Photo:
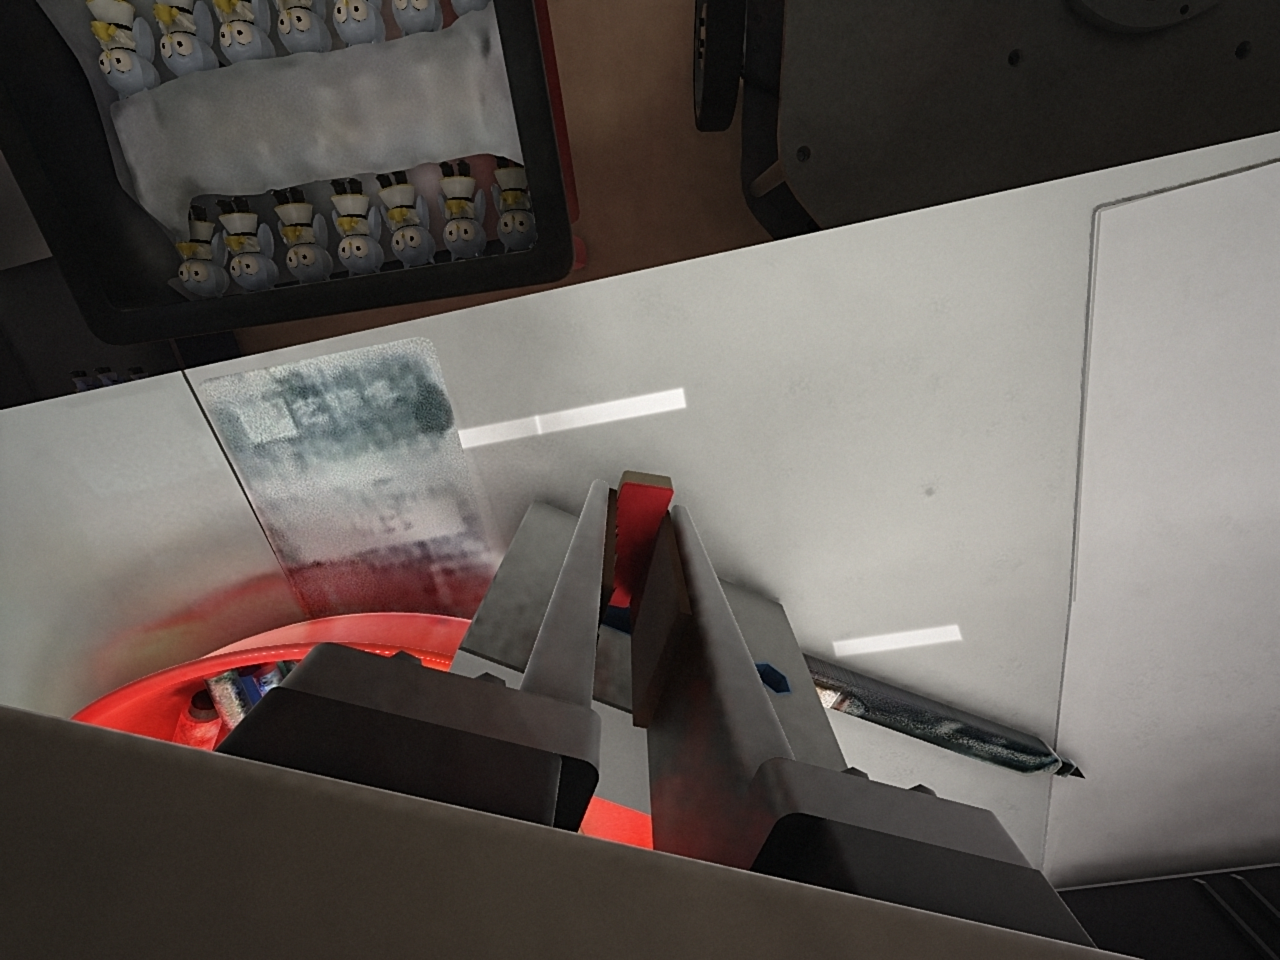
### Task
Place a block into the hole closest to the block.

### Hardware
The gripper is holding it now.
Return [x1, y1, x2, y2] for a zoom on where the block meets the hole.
[500, 460, 780, 740]
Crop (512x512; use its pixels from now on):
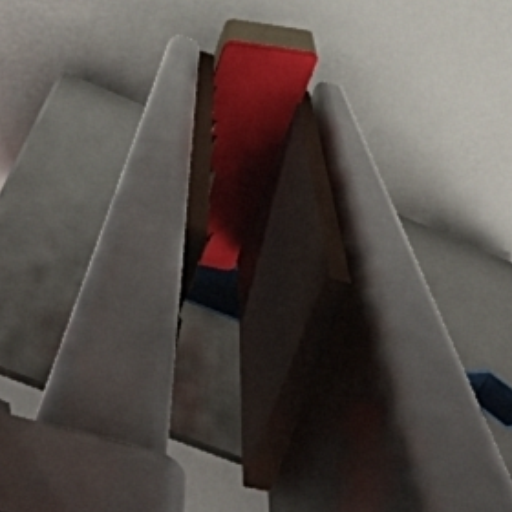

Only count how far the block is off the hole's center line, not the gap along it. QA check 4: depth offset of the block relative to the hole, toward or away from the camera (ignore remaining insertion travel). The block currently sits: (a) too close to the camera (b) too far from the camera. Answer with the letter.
a

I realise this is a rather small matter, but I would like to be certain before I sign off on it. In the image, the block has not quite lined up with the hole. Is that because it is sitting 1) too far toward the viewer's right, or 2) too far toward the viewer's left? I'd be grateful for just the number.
2

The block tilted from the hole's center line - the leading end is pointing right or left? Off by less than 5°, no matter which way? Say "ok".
right

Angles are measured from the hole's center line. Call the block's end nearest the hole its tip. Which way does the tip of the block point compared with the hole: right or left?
Right

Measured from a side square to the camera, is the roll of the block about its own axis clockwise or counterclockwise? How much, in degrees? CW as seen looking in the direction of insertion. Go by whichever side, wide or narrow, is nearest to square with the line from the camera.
counterclockwise, 8.5°
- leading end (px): (193, 247)
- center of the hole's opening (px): (211, 283)
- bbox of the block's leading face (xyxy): [152, 219, 231, 277]
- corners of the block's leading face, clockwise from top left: (157, 219), (231, 239), (230, 277), (152, 256)
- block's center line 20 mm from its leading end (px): (237, 124)
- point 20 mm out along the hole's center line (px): (271, 173)
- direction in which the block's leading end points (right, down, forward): [-0.31, 0.89, 0.32]
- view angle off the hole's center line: 56.9°
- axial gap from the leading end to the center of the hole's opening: 5.4 mm
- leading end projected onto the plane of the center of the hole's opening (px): (177, 276)
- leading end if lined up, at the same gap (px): (227, 254)
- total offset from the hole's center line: 5.5 mm
